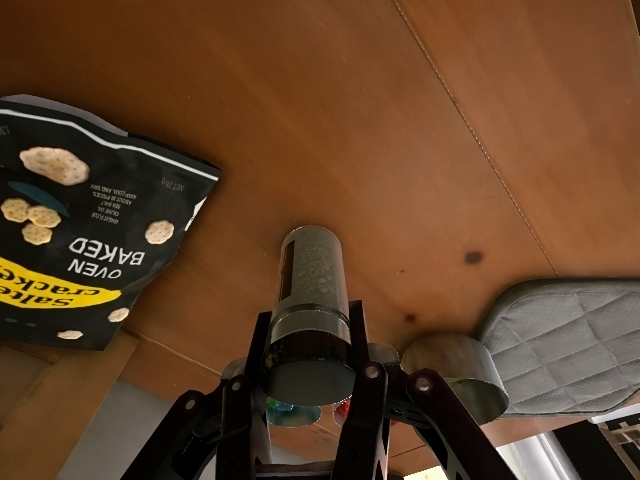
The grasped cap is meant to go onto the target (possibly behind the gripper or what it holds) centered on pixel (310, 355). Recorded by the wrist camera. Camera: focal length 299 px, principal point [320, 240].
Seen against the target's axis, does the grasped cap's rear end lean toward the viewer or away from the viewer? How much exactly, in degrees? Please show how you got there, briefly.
If it were straight, the grasped cap would be seen about 56° from end-on
It's seen about 61° from end-on
Its rear end leans 61 - 56 = 5° away from the viewer, so its leading end points toward the viewer
So: 5° away
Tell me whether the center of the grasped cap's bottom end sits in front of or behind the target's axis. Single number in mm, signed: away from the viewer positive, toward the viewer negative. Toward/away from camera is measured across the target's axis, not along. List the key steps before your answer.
Leading end at [310, 359], target at [310, 355]
Gap along the axis ≈ 4.4 mm
Pushed straight on, it lands at [310, 351]
Its miss has a component of 3.5 px toward the viewer
Scale that way ≈ 1.25 px/mm
Offset = 3.5 / 1.25 = 2.8 mm
So: -2.8
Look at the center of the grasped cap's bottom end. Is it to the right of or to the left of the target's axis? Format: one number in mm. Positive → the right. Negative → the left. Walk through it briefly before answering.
Leading end at [310, 359], target at [310, 355]
Gap along the axis ≈ 4.4 mm
Pushed straight on, it lands at [310, 351]
Its miss has a component of 0.1 px to the left
Scale that way ≈ 2.05 px/mm
Offset = 0.1 / 2.05 = 0.0 mm
So: 0.0
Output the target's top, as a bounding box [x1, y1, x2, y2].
[269, 328, 351, 377]
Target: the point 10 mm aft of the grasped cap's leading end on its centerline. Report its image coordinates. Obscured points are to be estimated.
[310, 380]
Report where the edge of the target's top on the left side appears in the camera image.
[269, 355]
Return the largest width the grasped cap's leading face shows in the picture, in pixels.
94
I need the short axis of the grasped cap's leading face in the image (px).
50
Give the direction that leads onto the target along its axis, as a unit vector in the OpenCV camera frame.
[-0.01, -0.57, 0.82]
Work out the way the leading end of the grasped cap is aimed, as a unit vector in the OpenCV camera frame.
[-0.02, -0.63, 0.78]
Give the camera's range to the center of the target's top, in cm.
15.8 cm
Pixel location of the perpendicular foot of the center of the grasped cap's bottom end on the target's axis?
[310, 363]
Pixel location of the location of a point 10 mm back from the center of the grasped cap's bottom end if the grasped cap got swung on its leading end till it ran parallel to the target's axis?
[310, 379]
